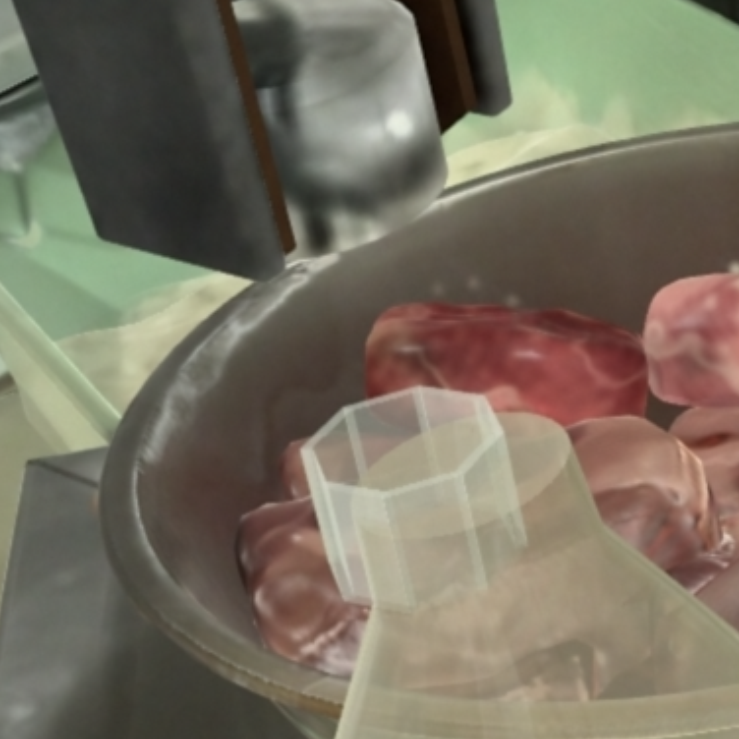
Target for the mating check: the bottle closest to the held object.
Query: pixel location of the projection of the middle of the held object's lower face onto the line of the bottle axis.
(343, 197)
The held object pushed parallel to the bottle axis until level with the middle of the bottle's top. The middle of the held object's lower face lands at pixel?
(377, 435)
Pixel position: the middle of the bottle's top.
(400, 440)
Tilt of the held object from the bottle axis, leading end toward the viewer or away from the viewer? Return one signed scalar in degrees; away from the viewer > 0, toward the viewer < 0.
0
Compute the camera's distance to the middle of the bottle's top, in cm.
35.8 cm
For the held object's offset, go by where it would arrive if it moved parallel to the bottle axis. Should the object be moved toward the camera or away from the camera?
toward the camera
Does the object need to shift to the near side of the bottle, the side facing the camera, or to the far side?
near
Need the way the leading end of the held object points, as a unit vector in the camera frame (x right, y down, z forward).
[0.18, 0.85, 0.50]
